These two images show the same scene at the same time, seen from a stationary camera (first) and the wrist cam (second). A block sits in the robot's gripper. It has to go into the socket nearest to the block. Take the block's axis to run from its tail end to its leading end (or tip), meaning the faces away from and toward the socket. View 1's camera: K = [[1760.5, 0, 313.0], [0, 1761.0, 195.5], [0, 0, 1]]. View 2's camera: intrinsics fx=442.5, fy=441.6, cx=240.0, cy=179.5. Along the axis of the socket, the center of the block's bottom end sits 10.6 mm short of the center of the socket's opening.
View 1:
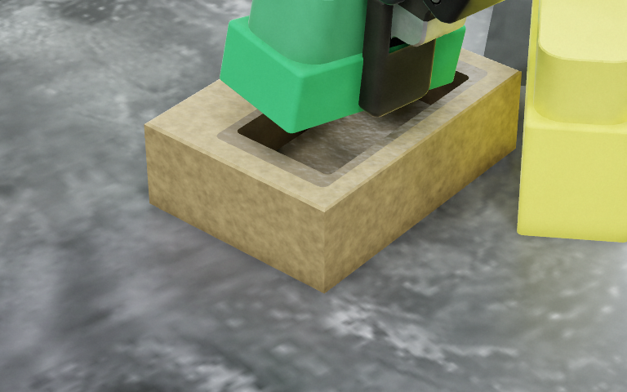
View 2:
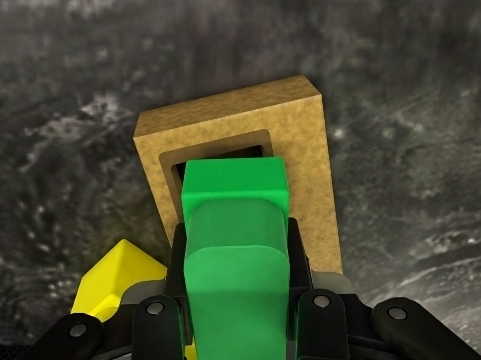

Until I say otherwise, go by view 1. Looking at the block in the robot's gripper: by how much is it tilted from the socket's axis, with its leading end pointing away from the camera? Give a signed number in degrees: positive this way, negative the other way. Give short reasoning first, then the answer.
Leading end at [338, 79]
20 mm back along its center line: [351, 18]
If it were straight, that would be at [339, 18]
The difference has a component of 0.8 px away from the camera
At about 1.8 px/mm, that's 0.8 / 1.8 = 0.4 mm
Its tail end leans asin(0.4 / 20) = 1° that way, so its leading end points toward the camera
=> -1

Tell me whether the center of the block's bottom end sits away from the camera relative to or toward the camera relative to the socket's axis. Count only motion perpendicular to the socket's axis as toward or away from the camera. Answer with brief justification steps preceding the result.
View 1: leading end at [338, 79], socket at [355, 103]
View 2: leading end at [238, 230], socket at [235, 229]
Let g be the gap along the axis, d the offset away from view 1's camera, and s the offset to the right in view 1
s ≈ -5.0 mm
In view 1 it looks 6.6 mm out along the axis: 0.84 g + 0.54 d = 6.6
In view 2 it looks 0.8 mm across the axis (right is positive): 0.67 d - 0.74 s = 0.8
Solving: g = 10.6 mm, d = -4.3 mm
=> Toward

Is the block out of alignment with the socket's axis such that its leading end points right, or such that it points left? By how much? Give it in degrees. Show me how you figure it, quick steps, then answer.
Leading end at [338, 79]
20 mm back along its center line: [351, 18]
If it were straight, that would be at [339, 18]
The difference has a component of 12.6 px right
At about 3.62 px/mm, that's 12.6 / 3.62 = 3.5 mm
Its tail end leans asin(3.5 / 20) = 10° that way, so its leading end points left
=> Left, 10°

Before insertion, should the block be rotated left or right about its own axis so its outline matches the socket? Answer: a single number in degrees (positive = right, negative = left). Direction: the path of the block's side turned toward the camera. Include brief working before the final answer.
Across its leading end, its midline runs from [302, 53] to [375, 107]
Matched to the socket, that would run from [296, 55] to [381, 104]
So it's rolled about 9° left
=> +9
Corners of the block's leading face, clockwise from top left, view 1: [216, 77], [382, 30], [455, 82], [289, 135]
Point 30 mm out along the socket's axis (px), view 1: [357, 12]
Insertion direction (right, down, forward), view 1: [0.00, 0.81, 0.58]
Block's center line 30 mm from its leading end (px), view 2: [238, 297]
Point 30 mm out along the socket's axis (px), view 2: [244, 279]
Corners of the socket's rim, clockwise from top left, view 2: [169, 165], [263, 143], [290, 282], [212, 301]
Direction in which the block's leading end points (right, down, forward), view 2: [-0.01, -0.59, 0.81]
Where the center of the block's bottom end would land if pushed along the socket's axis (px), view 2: [235, 215]
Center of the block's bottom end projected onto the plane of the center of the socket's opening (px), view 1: [338, 111]
